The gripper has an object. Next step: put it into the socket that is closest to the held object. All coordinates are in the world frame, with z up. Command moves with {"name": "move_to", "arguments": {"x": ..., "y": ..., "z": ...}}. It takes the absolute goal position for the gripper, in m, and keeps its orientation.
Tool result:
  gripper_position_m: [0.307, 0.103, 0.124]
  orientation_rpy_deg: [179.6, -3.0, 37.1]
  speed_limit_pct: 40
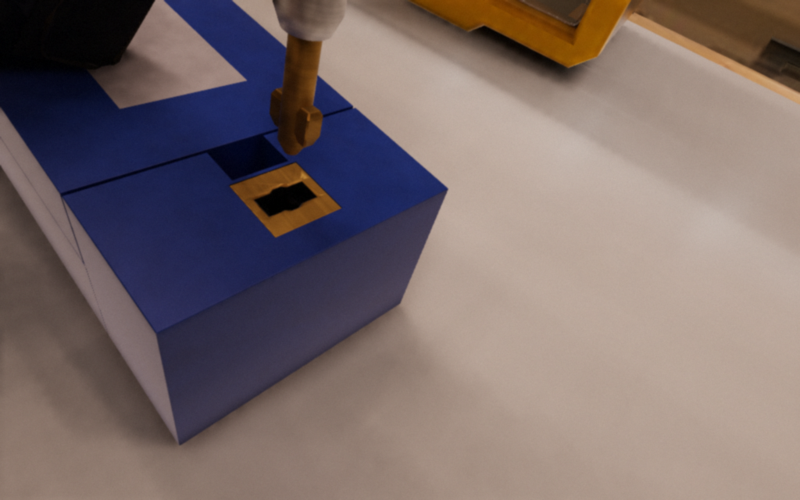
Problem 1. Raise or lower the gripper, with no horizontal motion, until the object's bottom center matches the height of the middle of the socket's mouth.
{"name": "move_to", "arguments": {"x": 0.307, "y": 0.103, "z": 0.111}}

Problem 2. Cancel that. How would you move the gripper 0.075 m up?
{"name": "move_to", "arguments": {"x": 0.307, "y": 0.103, "z": 0.199}}
